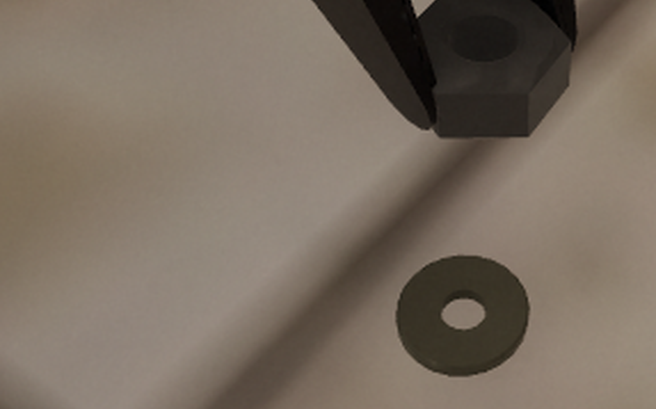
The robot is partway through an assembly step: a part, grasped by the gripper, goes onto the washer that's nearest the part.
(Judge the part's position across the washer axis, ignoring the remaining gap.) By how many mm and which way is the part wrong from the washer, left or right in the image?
1.7 mm right

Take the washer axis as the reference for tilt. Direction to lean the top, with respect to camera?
Toward the camera.

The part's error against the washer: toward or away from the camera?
Away

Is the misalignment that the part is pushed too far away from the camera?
Yes

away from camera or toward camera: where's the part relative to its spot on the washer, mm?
away from camera, 7.0 mm
